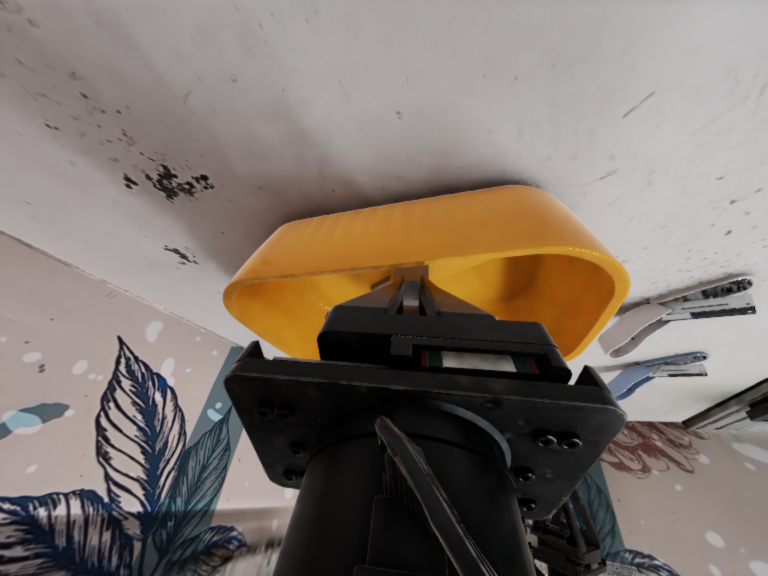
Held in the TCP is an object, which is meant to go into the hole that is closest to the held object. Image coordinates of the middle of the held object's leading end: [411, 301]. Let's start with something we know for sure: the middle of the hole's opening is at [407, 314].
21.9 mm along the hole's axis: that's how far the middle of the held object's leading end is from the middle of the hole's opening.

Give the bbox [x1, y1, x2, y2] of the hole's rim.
[397, 308, 418, 319]
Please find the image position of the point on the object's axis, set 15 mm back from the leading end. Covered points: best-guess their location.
[412, 288]
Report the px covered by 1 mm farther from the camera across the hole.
1.2
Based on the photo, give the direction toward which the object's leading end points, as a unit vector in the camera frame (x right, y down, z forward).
[0.05, 0.58, 0.82]
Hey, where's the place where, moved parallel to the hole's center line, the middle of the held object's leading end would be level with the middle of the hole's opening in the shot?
[410, 317]
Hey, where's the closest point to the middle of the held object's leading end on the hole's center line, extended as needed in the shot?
[407, 298]
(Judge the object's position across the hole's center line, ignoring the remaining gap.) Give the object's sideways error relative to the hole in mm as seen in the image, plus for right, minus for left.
+2 mm
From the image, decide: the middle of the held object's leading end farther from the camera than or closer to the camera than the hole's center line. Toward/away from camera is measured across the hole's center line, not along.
Closer
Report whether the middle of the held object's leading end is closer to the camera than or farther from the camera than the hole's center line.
Closer
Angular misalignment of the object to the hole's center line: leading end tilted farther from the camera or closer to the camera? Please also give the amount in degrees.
0 degrees
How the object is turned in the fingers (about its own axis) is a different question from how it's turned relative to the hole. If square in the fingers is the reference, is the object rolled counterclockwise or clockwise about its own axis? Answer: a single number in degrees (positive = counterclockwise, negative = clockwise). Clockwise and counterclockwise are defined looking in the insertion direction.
1
